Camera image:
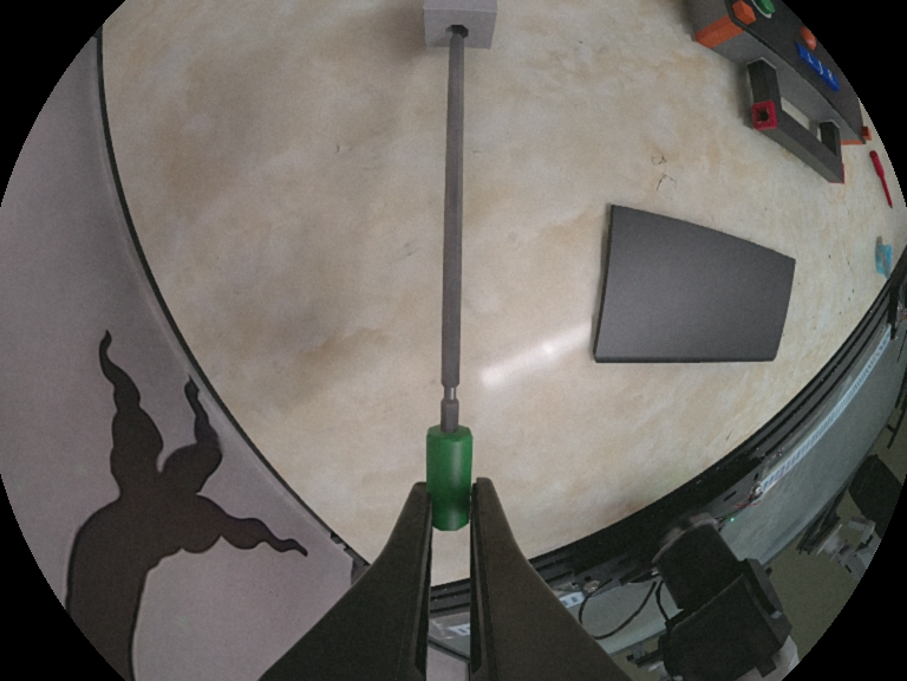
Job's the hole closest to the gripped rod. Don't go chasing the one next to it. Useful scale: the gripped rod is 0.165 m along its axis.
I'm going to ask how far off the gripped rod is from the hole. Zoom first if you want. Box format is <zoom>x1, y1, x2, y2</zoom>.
<zoom>390, 0, 510, 120</zoom>
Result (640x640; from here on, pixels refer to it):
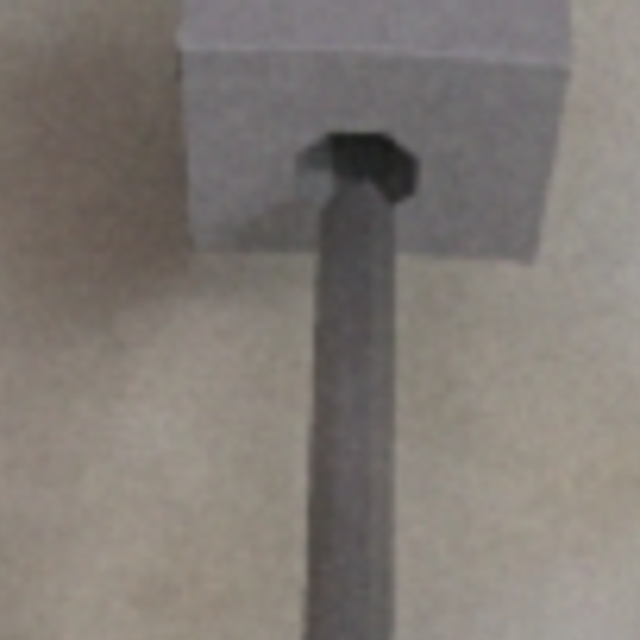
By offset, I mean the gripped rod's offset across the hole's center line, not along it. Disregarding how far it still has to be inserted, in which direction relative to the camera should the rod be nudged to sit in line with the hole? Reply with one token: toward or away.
away
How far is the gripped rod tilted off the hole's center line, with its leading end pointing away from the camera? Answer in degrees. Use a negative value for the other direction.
0.6
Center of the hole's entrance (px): (356, 174)
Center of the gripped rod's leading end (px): (357, 187)
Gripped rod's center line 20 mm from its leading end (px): (353, 379)
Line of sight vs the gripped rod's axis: 40.9 degrees
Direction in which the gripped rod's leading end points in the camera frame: [0.02, -1.00, -0.08]
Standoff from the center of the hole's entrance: 4 mm
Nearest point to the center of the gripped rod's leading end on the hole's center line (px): (355, 204)
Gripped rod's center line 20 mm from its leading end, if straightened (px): (352, 382)
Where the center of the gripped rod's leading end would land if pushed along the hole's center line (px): (358, 156)
